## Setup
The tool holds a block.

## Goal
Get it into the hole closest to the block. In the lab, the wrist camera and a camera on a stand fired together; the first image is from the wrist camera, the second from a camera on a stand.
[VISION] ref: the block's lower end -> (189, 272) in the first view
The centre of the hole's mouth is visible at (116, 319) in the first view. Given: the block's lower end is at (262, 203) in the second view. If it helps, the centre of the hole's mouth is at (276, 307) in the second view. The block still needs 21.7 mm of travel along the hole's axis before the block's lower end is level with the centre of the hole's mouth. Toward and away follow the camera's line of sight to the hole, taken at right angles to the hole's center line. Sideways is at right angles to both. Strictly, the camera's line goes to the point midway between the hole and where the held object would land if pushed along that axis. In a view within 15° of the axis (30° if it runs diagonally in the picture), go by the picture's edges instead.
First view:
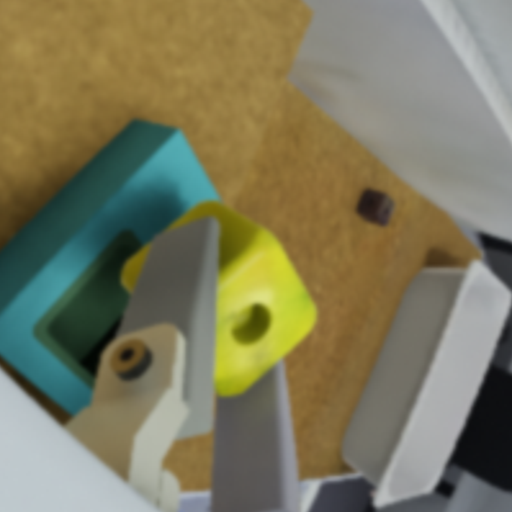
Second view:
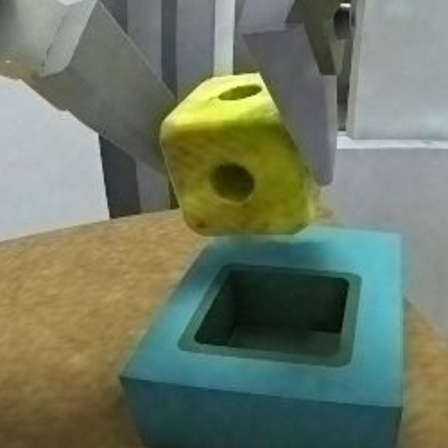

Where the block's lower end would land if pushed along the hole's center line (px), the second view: (263, 265)
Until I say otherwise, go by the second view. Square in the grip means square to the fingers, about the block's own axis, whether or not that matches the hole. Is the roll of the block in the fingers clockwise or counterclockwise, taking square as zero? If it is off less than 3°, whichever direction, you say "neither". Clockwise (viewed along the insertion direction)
neither
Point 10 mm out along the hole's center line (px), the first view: (133, 330)
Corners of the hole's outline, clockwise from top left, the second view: (231, 268), (350, 278), (337, 357), (190, 342)
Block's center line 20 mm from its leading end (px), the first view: (221, 298)
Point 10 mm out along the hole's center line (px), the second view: (275, 277)
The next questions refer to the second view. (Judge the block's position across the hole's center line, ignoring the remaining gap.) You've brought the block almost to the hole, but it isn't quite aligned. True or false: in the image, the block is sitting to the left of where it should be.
True
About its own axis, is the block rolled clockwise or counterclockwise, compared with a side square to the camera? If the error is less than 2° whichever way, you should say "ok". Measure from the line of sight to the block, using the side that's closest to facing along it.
Clockwise
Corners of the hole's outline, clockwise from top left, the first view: (125, 240), (179, 310), (109, 391), (43, 329)
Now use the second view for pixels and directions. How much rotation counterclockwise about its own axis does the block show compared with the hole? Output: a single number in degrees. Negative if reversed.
-1.4
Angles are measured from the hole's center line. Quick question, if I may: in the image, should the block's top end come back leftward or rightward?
It should come back 9.1° rightward.
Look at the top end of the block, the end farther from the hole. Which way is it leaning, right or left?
Left
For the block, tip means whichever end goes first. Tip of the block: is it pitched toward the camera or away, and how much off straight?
Away, 9.9°
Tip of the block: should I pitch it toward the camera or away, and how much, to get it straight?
Toward, 9.9°
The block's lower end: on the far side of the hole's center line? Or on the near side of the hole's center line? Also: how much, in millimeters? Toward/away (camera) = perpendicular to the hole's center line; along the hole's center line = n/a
24.7 mm to the far side
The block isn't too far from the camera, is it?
Yes, it is.
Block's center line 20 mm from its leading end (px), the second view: (250, 145)
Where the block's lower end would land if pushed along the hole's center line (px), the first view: (147, 251)
